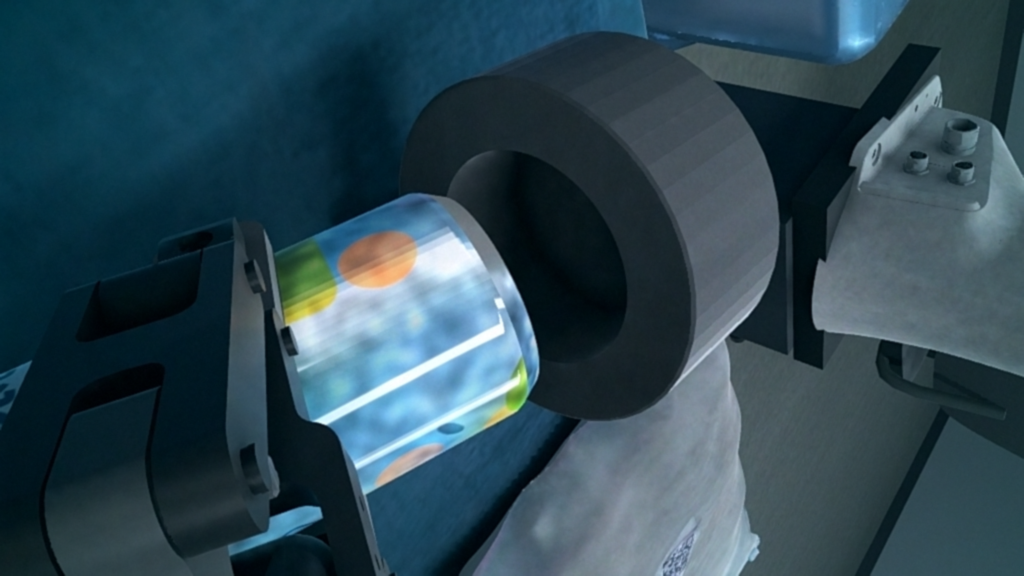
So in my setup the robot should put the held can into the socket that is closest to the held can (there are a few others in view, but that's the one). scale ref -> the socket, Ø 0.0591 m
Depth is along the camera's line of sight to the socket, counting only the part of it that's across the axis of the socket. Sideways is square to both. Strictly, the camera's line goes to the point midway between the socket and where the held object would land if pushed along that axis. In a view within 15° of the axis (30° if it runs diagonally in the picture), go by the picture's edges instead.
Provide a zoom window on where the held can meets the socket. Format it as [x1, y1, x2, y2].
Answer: [200, 6, 770, 576]
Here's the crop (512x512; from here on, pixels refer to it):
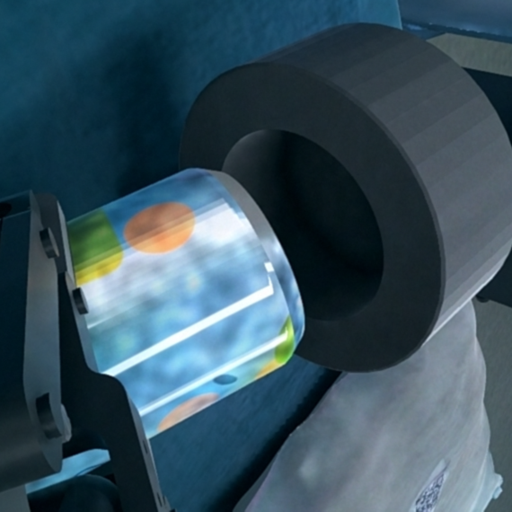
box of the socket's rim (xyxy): [219, 129, 383, 321]
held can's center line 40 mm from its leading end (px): (112, 328)
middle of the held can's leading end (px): (255, 256)
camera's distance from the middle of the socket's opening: 22.3 cm
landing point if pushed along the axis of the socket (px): (312, 219)
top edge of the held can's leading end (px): (212, 171)
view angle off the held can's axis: 74 degrees
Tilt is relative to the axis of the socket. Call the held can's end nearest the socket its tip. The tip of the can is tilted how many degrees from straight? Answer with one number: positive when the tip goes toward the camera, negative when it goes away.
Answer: +22°
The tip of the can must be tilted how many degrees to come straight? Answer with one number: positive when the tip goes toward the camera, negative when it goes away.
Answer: -22°
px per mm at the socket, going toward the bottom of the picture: 3.5
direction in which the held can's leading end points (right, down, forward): [0.85, -0.43, 0.30]
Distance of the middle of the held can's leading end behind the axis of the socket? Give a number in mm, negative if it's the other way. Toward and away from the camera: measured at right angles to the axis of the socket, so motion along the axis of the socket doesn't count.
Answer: -8
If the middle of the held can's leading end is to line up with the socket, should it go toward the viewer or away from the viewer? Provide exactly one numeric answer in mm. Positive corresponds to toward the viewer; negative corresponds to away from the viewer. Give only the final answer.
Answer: -8
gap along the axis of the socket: 23 mm
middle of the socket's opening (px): (295, 229)
